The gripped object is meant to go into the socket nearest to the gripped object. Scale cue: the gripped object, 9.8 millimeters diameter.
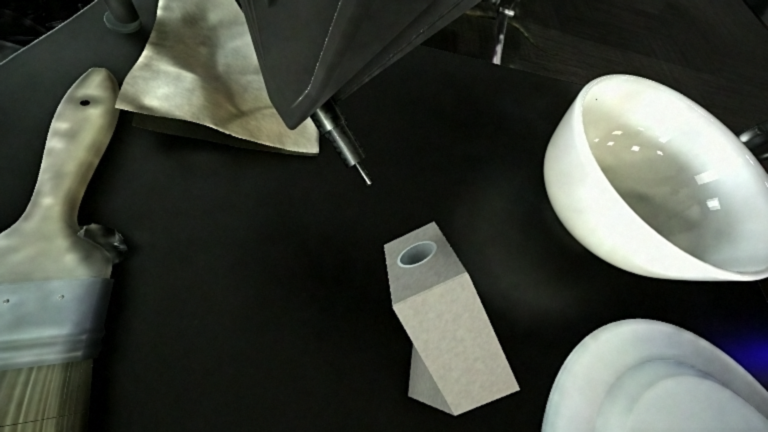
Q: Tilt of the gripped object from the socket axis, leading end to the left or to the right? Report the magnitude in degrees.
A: right, 5°

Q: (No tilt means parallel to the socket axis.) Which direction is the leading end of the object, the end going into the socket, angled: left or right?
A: right

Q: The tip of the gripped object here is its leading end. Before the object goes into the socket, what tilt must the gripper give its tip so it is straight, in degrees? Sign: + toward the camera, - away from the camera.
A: -4°

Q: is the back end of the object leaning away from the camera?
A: yes

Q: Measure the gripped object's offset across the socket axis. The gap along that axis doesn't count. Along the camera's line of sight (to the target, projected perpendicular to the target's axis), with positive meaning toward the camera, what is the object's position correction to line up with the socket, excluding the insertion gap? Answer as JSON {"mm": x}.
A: {"mm": 8.3}

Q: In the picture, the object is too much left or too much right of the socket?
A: Too much left

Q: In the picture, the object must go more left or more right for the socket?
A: More right
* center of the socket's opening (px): (416, 253)
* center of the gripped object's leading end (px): (371, 185)
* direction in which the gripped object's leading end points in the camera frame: [0.52, 0.82, 0.24]

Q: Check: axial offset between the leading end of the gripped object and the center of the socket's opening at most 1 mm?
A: no
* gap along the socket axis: 26.5 mm
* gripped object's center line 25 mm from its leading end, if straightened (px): (335, 115)
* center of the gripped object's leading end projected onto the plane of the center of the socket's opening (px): (403, 248)
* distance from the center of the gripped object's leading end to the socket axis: 8.9 mm
